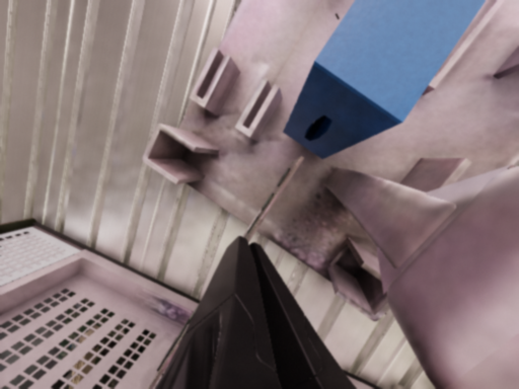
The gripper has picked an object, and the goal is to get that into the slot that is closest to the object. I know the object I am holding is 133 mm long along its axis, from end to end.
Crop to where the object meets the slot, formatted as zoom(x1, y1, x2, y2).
zoom(240, 90, 410, 260)
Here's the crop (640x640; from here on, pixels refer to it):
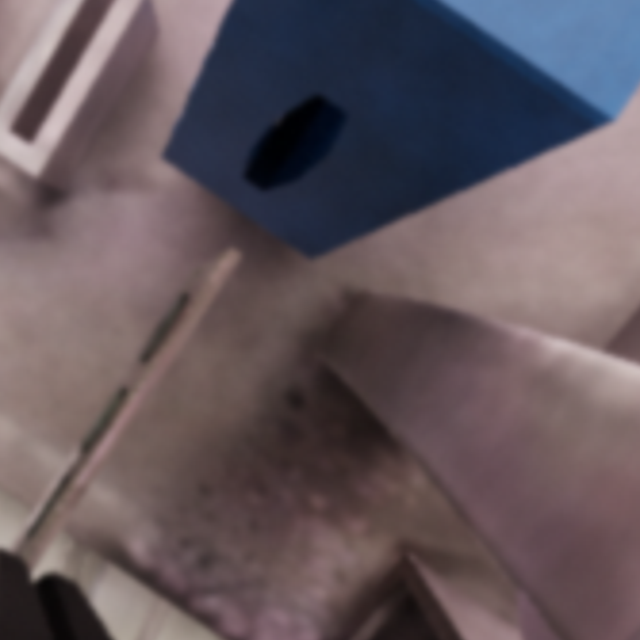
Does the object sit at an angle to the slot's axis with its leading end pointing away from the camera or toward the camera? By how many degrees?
toward, 3°
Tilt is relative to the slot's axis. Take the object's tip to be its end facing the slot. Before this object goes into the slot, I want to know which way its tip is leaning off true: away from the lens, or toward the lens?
Toward the lens
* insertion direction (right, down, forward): [0.56, -0.83, -0.01]
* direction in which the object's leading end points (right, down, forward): [0.54, -0.84, -0.07]
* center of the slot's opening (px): (287, 152)
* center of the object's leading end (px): (213, 264)
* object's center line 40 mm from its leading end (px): (49, 513)
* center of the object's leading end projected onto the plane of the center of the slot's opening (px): (288, 153)
